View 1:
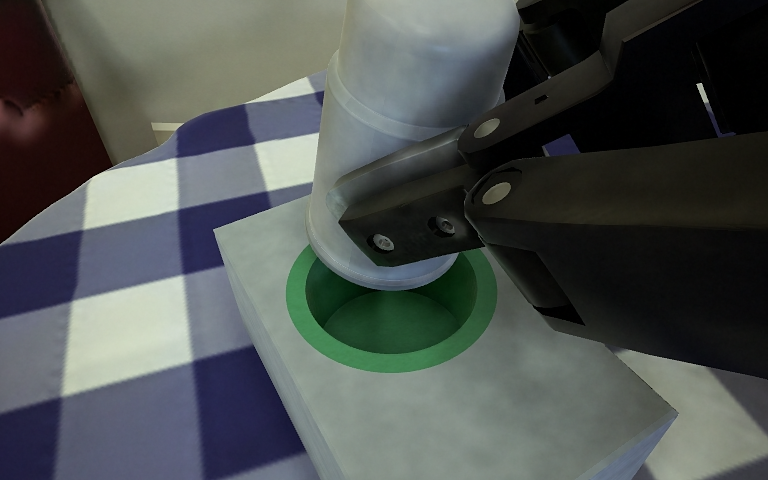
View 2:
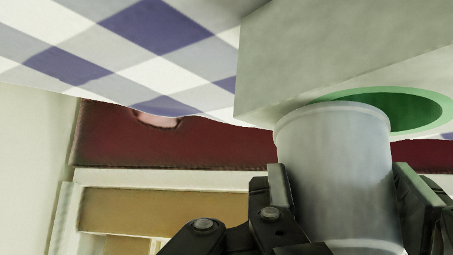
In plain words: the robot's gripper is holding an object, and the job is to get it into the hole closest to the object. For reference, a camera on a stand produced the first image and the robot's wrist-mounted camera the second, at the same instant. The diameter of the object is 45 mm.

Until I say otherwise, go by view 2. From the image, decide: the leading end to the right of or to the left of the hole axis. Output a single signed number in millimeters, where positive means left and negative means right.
17.1
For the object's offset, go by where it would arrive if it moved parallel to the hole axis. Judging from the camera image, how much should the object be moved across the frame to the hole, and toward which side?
17.1 mm toward the right
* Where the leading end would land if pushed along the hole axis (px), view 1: x=384, y=237
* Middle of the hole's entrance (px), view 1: x=391, y=281
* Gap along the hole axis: 5.0 mm
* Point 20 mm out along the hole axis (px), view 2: x=376, y=166
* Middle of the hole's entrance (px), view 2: x=375, y=115
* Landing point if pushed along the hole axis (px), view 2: x=330, y=119
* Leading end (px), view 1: x=384, y=224
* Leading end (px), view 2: x=329, y=130
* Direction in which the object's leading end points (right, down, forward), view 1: [-0.15, 0.62, 0.77]
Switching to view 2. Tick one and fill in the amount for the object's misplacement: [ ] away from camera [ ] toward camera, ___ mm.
Away from camera, 4.0 mm
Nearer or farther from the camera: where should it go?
nearer
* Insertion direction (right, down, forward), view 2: [0.08, -0.95, 0.30]
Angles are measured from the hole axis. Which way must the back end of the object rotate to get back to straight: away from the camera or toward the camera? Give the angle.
Away from the camera, 11°
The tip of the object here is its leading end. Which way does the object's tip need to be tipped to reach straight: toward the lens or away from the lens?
Toward the lens, by 11°.
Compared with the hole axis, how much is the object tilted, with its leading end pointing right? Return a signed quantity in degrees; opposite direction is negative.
-7
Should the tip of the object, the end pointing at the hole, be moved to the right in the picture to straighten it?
Yes
